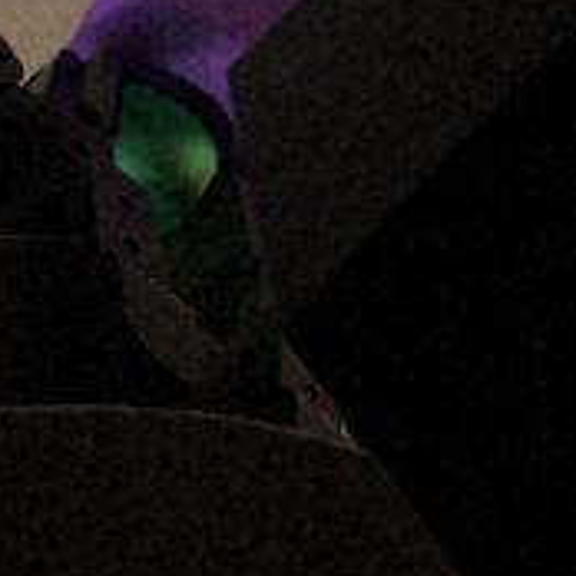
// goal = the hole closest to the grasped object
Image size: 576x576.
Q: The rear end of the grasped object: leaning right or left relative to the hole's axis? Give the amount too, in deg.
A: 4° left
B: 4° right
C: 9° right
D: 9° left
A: A
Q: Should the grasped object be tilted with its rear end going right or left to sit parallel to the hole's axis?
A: right
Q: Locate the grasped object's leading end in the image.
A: (152, 131)
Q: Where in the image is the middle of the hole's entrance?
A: (161, 115)
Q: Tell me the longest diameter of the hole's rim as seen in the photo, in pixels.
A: 158
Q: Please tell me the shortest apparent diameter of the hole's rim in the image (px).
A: 81
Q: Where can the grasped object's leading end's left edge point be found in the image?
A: (90, 93)
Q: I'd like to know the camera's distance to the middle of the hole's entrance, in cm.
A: 20.0 cm
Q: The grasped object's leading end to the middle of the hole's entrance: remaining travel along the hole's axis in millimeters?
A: 4.8 mm
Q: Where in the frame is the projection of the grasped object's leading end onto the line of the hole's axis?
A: (152, 132)
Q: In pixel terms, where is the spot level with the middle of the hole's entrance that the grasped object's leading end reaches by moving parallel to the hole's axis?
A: (162, 115)
